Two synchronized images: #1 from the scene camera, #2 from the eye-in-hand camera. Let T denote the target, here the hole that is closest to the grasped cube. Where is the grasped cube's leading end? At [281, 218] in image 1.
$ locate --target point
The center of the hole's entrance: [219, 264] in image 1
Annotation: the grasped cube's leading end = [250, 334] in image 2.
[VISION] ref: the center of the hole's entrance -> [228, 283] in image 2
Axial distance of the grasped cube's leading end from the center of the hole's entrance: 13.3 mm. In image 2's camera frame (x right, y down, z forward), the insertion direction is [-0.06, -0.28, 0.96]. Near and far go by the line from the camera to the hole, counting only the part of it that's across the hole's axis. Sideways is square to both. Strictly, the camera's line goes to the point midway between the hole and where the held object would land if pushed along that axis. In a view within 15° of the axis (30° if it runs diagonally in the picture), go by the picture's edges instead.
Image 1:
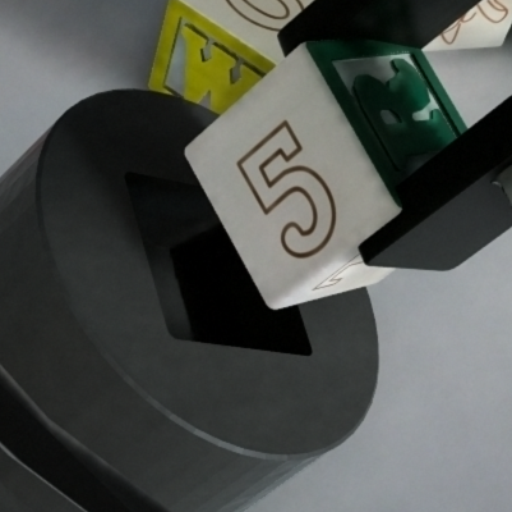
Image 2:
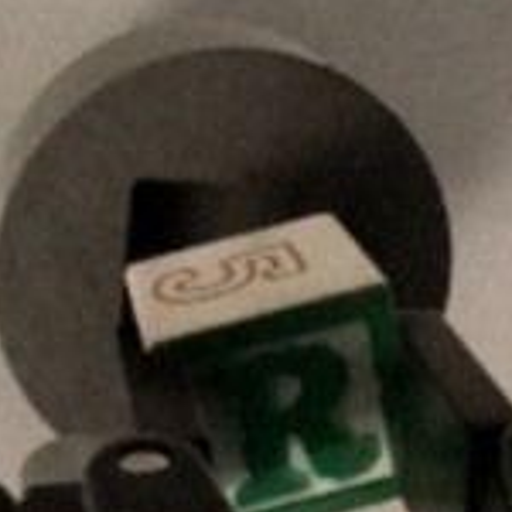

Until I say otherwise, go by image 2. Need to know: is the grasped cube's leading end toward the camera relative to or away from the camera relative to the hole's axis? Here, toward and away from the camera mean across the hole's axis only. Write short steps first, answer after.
Image 2: leading end at [250, 334], hole at [228, 283]
Image 1: leading end at [281, 218], hole at [219, 264]
Let g be the gap along the axis, d the offset away from image 2's camera, and s the offset to the right in image 2
s ≈ -0.6 mm
In image 2 it looks 7.9 mm out along the axis: 0.35 g + 0.94 d = 7.9
In image 1 it looks 12.6 mm out along the axis: 0.79 g + 0.61 d + 0.04 s = 12.6
Solving: g = 13.3 mm, d = 3.4 mm
So: Away

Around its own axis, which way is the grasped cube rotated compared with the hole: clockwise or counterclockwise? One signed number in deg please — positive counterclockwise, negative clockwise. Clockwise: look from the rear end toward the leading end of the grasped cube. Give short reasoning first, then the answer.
Across its leading end, its midline runs from [147, 361] to [352, 307]
Matched to the hole, that would run from [144, 330] to [353, 337]
So it's rolled about 18° counterclockwise
So: 18

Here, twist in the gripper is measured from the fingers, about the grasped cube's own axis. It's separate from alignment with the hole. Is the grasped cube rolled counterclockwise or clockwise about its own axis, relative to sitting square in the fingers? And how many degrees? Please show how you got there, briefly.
Across its leading end, its midline runs from [147, 361] to [352, 307]
Square in the fingers, that would run from [144, 340] to [353, 328]
So it's rolled about 13° counterclockwise
So: Counterclockwise, 13°
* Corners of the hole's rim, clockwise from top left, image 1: [122, 170], [263, 198], [314, 356], [170, 339]
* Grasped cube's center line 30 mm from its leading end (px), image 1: [404, 119]
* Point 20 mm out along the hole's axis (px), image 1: [295, 200]
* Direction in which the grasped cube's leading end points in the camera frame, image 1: [-0.64, 0.51, 0.57]
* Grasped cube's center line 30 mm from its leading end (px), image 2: [289, 420]
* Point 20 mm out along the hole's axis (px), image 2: [252, 329]
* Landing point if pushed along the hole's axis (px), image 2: [234, 304]
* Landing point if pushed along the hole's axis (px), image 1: [231, 260]
